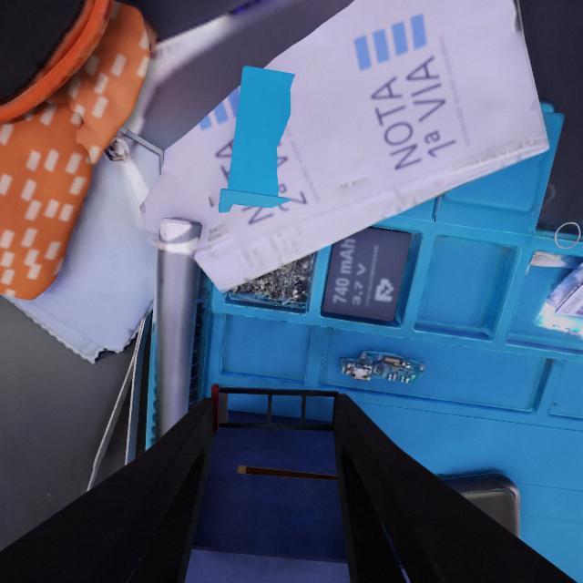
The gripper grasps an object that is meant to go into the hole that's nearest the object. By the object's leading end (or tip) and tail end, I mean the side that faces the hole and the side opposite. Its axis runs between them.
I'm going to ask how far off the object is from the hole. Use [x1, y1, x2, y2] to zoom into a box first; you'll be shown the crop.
[120, 210, 450, 540]
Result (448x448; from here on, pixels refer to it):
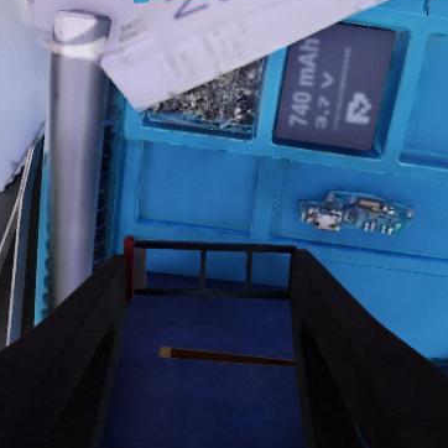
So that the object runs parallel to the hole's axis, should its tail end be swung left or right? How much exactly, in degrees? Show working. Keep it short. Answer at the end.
Leading end at [208, 301]
10 mm back along its center line: [210, 264]
If it were straight, that would be at [213, 265]
The difference has a component of 3.9 px left
At about 4.19 px/mm, that's 3.9 / 4.19 = 0.9 mm
Its tail end leans asin(0.9 / 10) = 5° that way, so its leading end points right
Final answer: right, 5°
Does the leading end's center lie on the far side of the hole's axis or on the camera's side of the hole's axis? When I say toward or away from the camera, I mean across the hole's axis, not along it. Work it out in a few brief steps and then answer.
Leading end at [208, 301], hole at [245, 360]
Gap along the axis ≈ 24.7 mm
Pushed straight in, it lands at [196, 386]
Its miss has a component of 34.8 px towards the camera
Scale that way ≈ 2.93 px/mm
Offset = 34.8 / 2.93 = 11.9 mm
Final answer: camera's side
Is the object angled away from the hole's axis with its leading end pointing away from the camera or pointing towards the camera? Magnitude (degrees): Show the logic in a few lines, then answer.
If it were straight, the object would be seen about 54° from end-on
It's seen about 55° from end-on
Its tail end leans 55 - 54 = 1° away from the camera, so its leading end points towards the camera
Final answer: towards, 1°
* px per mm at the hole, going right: 3.6
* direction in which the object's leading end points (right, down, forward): [-0.05, 0.98, 0.20]
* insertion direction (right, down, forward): [-0.14, 0.96, 0.22]
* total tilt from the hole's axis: 5°
